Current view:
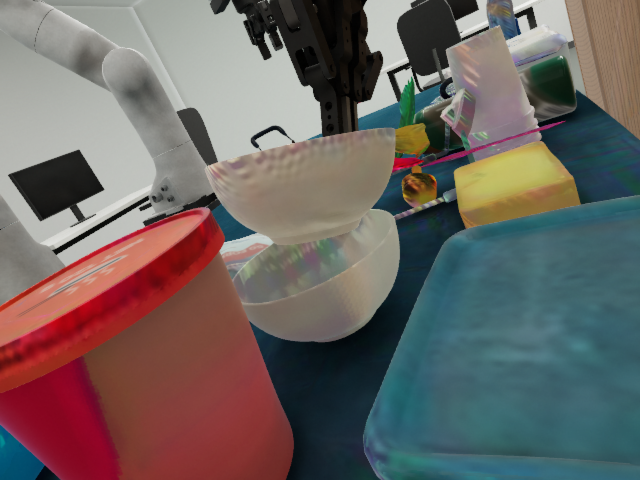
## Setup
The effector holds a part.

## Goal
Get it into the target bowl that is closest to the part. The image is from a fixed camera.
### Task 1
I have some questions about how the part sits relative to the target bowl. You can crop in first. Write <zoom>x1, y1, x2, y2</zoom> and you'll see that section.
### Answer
<zoom>160, 100, 530, 470</zoom>
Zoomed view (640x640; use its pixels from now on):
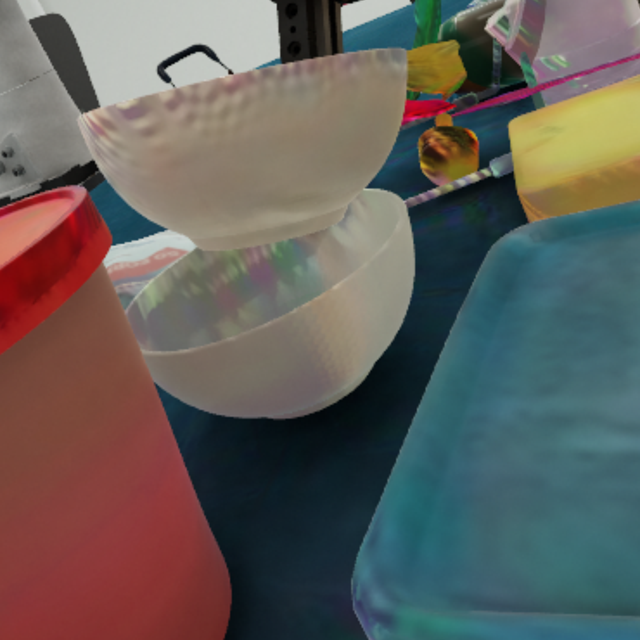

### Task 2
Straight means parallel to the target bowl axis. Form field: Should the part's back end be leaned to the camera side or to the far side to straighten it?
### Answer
The back end should be leaned 10° to the camera side.

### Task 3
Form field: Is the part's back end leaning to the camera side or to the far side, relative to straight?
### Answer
The back end leans 10° to the far side.
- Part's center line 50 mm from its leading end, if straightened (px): (213, 113)
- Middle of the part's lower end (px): (270, 233)
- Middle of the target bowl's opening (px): (256, 262)
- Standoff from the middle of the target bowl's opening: 9.4 mm
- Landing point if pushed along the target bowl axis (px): (280, 254)
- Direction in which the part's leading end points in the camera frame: [0.22, 0.96, 0.14]

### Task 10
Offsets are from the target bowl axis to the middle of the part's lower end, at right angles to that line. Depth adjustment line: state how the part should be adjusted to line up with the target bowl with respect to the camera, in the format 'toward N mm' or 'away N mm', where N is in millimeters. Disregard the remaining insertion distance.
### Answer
away 4.1 mm

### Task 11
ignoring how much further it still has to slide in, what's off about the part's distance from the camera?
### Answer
it's too close

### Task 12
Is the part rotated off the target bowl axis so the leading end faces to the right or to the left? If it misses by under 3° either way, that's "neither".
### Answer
Left
